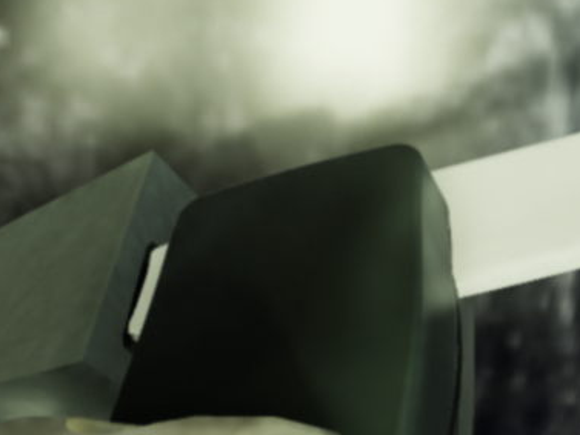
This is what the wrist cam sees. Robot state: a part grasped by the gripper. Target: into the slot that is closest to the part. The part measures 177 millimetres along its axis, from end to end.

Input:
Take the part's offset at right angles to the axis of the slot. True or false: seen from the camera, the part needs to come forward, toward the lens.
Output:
False

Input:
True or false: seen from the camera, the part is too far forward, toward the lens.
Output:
True

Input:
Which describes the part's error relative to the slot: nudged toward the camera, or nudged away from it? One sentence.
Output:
It's nudged toward the camera.

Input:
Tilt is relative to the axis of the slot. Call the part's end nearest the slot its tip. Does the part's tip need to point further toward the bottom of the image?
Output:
Yes

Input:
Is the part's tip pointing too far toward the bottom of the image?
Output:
No

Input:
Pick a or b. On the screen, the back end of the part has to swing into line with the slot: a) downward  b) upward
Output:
b

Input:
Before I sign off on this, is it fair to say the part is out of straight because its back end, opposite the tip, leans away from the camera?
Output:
Yes

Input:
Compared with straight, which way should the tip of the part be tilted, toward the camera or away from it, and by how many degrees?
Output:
Away from the camera, 3.3°
